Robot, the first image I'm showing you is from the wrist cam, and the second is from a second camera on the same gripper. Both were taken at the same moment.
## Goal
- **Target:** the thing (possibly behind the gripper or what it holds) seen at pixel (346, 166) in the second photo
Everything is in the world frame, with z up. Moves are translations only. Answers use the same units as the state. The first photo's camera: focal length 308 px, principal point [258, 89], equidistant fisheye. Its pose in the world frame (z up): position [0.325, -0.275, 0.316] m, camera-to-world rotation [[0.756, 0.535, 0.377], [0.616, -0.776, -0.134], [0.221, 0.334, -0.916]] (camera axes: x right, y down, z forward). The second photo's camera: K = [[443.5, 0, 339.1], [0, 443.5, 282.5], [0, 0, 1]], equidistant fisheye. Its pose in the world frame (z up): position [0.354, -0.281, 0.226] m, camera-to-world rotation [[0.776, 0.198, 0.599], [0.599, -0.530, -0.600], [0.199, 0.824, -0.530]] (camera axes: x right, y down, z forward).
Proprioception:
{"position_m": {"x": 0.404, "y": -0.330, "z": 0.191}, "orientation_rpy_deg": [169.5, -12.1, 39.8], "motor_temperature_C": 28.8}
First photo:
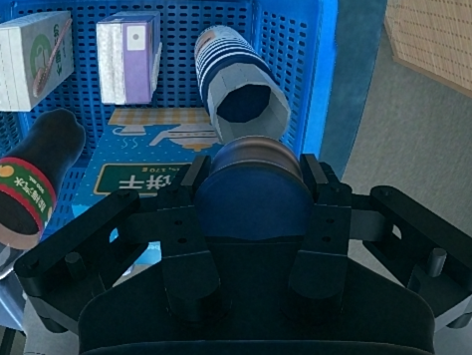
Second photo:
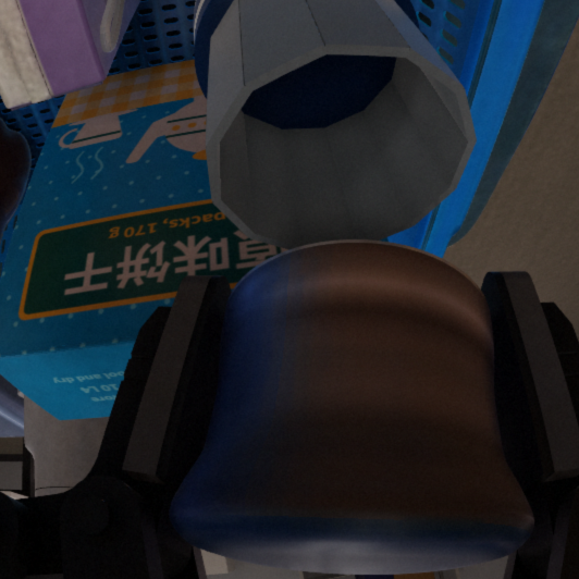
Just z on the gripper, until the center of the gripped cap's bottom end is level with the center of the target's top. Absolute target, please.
{"x": 0.404, "y": -0.330, "z": 0.176}

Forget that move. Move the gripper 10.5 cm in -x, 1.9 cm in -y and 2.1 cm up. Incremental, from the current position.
{"x": -0.105, "y": -0.019, "z": 0.021}
